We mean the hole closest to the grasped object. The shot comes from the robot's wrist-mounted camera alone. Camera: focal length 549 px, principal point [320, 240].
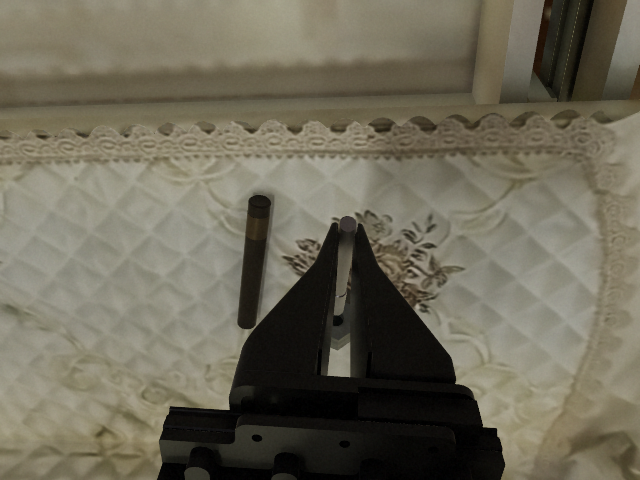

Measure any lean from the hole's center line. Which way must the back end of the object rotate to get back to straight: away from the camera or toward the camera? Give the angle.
Away from the camera, 5°
